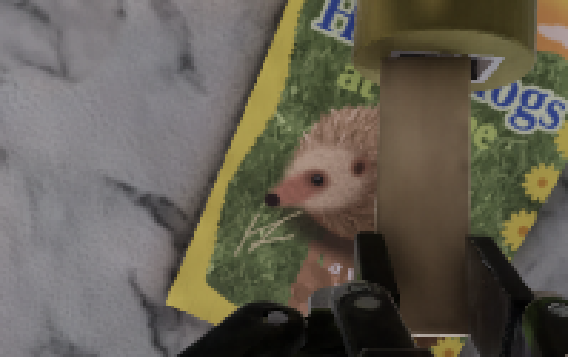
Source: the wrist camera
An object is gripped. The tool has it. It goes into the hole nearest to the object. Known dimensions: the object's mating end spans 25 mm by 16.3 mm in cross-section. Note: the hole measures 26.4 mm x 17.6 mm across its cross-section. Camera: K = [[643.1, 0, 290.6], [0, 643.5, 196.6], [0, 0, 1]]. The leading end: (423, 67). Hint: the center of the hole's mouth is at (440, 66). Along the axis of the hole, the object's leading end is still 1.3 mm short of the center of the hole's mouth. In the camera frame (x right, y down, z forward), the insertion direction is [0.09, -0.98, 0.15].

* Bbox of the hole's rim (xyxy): [391, 52, 494, 80]
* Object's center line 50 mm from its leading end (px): (425, 237)
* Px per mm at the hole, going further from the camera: 1.2
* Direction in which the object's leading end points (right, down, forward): [0.04, -0.97, 0.23]
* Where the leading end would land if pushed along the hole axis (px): (423, 63)
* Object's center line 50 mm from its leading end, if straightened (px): (412, 238)

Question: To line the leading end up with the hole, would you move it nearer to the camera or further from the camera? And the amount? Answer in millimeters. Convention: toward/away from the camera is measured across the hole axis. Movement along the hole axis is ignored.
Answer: Hard to tell from this view: probably between 4 mm nearer and 6 mm further. A closer look or another angle would help.

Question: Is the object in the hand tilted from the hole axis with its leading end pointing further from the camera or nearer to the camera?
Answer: Further

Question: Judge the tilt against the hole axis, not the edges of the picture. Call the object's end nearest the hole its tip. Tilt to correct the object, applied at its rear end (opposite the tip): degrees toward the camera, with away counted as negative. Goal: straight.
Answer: -4°

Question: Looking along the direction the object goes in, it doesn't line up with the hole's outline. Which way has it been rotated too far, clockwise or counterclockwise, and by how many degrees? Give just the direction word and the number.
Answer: counterclockwise 6

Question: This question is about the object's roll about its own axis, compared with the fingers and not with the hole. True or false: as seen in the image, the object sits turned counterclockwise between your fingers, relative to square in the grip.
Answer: True

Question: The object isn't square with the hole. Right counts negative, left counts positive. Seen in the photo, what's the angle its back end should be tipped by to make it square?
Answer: 4°

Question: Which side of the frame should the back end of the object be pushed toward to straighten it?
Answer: Left

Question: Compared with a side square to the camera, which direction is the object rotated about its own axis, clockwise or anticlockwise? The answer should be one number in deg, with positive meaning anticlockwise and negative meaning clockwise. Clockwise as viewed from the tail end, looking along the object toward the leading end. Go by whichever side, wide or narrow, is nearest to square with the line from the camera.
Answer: -4
